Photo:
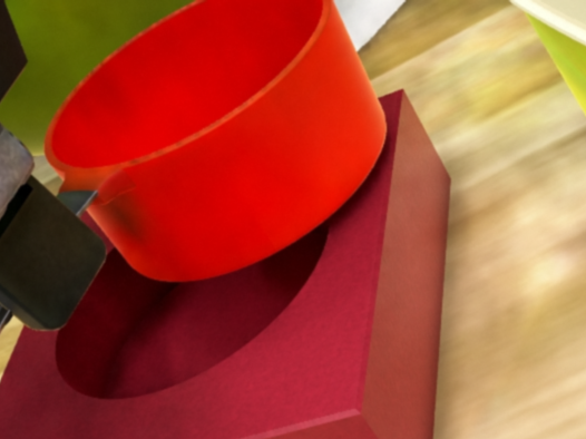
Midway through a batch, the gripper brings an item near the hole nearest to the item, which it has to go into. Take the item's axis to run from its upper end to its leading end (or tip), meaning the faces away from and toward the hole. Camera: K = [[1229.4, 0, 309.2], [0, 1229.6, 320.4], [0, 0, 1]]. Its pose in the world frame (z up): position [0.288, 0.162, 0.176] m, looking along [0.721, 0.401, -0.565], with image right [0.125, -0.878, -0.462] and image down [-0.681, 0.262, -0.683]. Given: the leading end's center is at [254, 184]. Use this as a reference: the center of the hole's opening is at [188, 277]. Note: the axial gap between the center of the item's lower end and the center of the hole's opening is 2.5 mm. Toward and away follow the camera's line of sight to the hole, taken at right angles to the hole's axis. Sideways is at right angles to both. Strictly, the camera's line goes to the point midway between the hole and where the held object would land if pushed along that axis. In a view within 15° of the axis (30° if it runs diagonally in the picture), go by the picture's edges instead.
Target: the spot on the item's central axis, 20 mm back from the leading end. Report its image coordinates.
[213, 118]
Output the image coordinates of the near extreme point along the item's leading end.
[301, 242]
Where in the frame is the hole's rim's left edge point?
[57, 368]
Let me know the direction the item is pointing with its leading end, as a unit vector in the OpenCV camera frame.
[0.44, 0.71, 0.55]
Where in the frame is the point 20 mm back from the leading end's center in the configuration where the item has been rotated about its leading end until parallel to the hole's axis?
[212, 120]
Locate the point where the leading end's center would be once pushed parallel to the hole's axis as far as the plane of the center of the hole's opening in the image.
[259, 192]
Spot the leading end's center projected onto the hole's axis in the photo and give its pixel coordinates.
[182, 270]
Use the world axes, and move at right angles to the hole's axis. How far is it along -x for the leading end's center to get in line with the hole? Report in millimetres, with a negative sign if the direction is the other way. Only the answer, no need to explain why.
25
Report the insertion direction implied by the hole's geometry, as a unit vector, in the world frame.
[0.00, 0.00, -1.00]
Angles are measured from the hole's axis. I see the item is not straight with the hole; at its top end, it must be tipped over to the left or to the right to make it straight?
It must be tipped to the left.
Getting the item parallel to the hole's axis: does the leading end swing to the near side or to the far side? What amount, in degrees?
Far side, 1°
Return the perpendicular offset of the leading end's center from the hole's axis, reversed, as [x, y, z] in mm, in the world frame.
[-25.1, 14.5, 0.0]
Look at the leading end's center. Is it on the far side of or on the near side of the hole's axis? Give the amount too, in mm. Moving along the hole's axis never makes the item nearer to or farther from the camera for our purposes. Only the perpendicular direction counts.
Far side, 14 mm
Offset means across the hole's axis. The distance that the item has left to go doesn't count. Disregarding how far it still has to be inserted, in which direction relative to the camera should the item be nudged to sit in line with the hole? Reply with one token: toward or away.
toward
